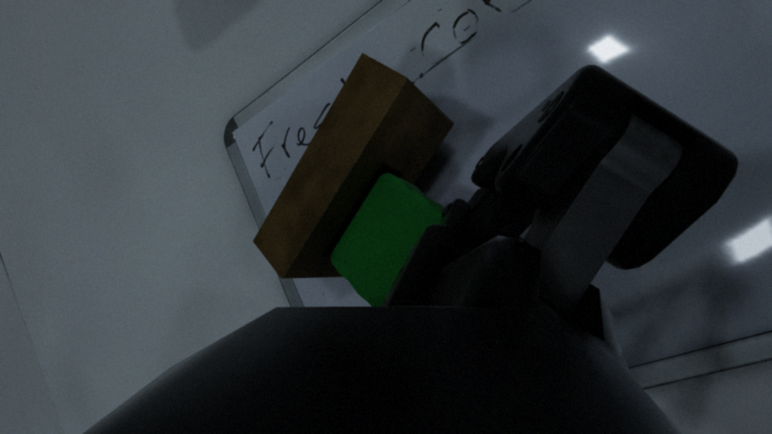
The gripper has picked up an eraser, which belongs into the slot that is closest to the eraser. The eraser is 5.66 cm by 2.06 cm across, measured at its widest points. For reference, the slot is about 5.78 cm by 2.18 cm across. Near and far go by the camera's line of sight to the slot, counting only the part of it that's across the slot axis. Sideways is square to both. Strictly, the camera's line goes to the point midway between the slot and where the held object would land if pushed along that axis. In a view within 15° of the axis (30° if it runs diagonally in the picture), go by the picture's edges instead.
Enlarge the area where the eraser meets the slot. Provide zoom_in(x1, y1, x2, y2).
zoom_in(270, 160, 430, 320)
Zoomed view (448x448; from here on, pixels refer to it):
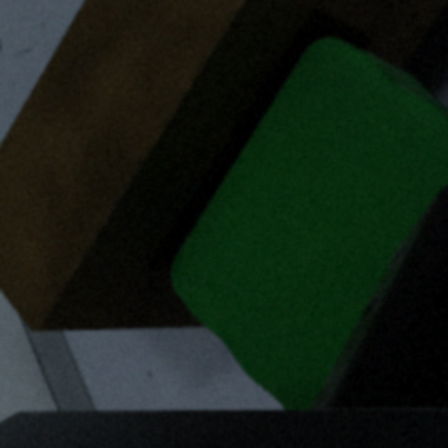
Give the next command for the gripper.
Tilt the eraser's tail end 4° to the far side, pivoting on its leading end. Shift the eraser 0.6 mm toward the top of the picture. Then push it straight in.
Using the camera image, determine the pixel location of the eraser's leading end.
[270, 163]
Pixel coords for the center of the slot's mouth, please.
[261, 151]
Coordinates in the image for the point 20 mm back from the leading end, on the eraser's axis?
[338, 225]
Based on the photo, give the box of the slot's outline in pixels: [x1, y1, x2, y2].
[146, 7, 375, 270]
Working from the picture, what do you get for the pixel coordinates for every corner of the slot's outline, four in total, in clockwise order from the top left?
[313, 7], [375, 36], [218, 270], [146, 267]
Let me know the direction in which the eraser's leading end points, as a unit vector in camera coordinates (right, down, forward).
[-0.63, -0.55, 0.55]
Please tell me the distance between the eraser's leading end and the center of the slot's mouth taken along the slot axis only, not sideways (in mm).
3.2
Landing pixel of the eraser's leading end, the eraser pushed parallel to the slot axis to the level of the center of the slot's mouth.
[260, 153]
